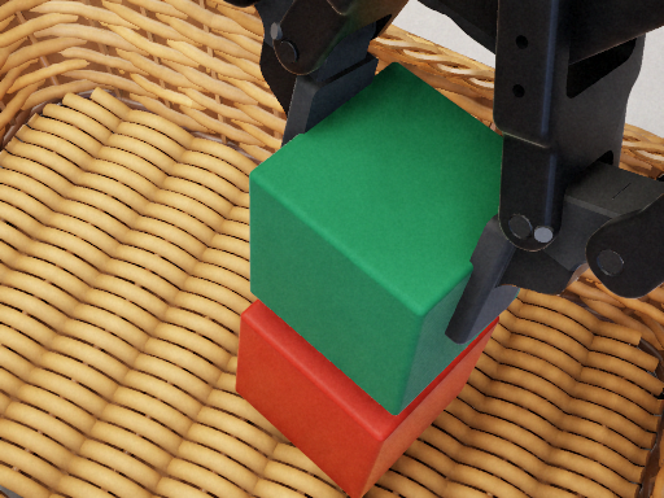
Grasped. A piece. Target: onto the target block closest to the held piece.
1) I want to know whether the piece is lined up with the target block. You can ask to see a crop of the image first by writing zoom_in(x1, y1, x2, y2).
zoom_in(130, 88, 540, 498)
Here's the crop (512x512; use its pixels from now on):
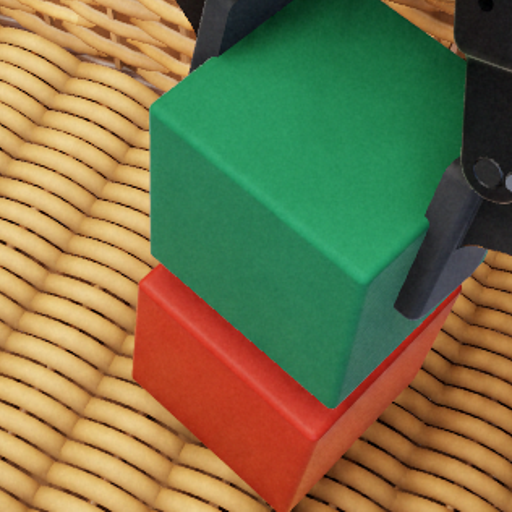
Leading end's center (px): (318,257)
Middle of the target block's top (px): (303,282)
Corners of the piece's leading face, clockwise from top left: (146,254), (306,120), (486,260), (331,414)
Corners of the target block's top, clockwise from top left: (134,281), (292,142), (467,283), (315,442)
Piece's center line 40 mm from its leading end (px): (340,142)
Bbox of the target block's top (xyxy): [134, 142, 467, 442]
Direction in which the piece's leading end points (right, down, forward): [-0.06, 0.55, 0.83]
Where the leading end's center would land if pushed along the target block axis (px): (312,276)
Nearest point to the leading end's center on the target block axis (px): (309,263)
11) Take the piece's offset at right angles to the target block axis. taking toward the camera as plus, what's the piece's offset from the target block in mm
-2 mm
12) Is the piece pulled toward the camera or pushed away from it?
pushed
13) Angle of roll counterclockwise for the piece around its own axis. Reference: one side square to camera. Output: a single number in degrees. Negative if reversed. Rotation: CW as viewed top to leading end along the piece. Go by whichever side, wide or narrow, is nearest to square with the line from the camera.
-32
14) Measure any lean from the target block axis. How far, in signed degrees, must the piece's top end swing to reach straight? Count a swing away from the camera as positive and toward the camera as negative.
-2°
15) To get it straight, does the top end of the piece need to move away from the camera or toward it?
Toward
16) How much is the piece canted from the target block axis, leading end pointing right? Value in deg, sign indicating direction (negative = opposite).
3
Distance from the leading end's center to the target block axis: 2 mm
